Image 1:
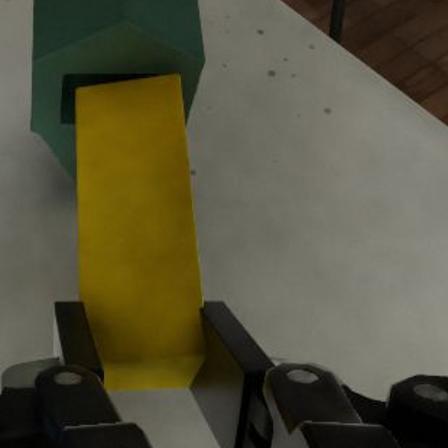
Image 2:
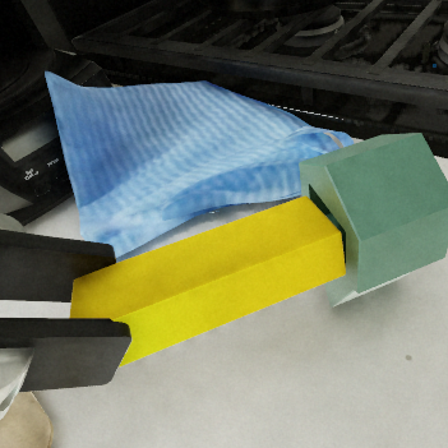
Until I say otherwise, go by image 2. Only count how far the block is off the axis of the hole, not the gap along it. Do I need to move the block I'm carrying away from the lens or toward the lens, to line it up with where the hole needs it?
I need to move it away from the lens.
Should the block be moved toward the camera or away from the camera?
away from the camera
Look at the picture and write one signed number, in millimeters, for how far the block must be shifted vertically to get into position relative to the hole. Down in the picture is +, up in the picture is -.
-2 mm
